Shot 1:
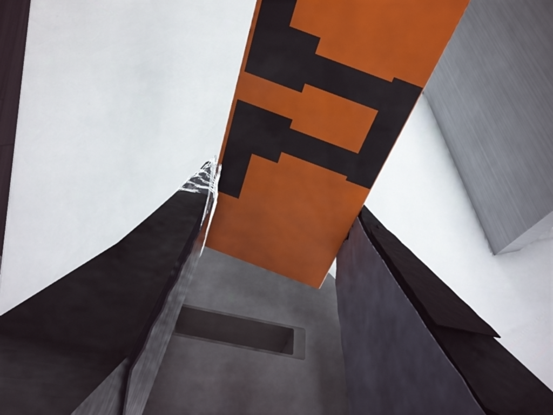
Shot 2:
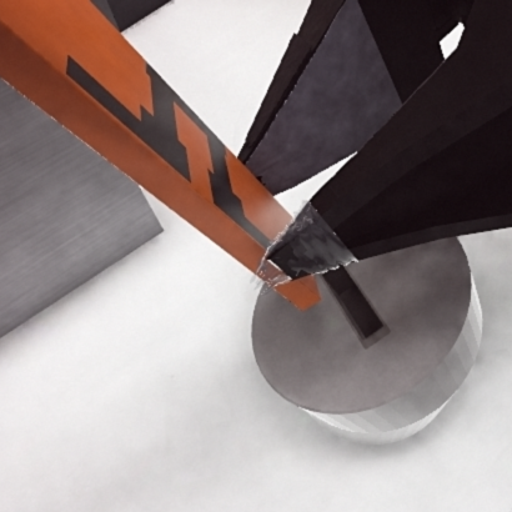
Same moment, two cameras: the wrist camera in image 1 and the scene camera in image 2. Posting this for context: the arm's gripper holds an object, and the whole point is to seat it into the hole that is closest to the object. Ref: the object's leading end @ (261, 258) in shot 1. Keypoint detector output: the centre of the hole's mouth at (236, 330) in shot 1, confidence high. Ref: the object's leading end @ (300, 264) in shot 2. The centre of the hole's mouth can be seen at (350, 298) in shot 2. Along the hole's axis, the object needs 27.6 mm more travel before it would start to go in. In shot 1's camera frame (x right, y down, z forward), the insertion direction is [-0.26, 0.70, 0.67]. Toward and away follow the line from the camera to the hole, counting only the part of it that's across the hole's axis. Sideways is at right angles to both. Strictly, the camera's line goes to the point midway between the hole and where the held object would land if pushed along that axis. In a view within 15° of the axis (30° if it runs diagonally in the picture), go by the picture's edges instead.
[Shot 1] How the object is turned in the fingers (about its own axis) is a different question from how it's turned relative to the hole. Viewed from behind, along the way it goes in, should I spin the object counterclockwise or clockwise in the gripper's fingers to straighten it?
counterclockwise

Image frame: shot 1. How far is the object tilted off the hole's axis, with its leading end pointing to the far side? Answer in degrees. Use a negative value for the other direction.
-5

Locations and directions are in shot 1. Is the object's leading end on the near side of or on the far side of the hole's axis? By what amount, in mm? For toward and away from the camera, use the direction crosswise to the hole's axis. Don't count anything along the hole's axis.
5.8 mm to the far side

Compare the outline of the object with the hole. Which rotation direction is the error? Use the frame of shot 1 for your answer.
Clockwise

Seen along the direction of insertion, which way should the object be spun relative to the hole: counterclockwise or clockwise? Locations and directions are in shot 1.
It should be spun counterclockwise.
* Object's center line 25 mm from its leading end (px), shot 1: (288, 186)
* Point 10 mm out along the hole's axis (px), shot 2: (339, 284)
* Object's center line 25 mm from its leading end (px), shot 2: (246, 214)
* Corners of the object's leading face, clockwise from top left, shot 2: (280, 233), (297, 221), (322, 300), (302, 312)
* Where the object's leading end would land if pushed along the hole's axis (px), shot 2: (337, 306)
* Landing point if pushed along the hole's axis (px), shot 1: (240, 314)
